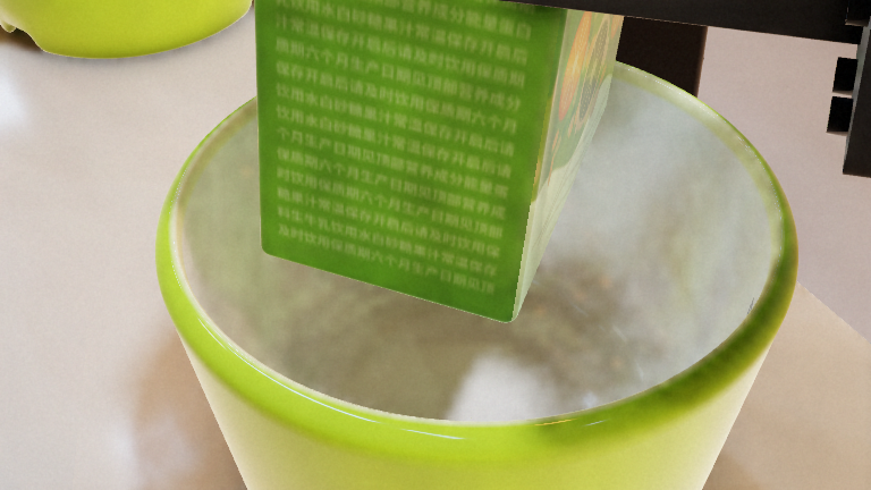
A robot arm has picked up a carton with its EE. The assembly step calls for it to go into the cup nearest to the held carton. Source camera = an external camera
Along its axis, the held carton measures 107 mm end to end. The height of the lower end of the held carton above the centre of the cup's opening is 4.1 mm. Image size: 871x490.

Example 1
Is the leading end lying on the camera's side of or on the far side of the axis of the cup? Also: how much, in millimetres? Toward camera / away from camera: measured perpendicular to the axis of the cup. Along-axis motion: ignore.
0 mm

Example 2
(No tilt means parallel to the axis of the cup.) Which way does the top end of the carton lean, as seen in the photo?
Right

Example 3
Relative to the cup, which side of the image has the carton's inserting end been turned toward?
Left

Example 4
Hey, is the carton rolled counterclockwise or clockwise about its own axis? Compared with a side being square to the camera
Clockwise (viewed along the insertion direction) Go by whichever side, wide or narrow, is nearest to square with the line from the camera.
Clockwise
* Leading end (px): (448, 175)
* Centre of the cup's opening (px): (474, 195)
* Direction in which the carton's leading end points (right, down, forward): [-0.08, 0.76, 0.65]
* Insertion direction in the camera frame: [0.01, 0.76, 0.65]
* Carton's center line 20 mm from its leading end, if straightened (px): (447, 76)
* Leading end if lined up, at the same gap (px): (474, 177)
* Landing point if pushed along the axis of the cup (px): (448, 194)
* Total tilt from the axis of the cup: 5°
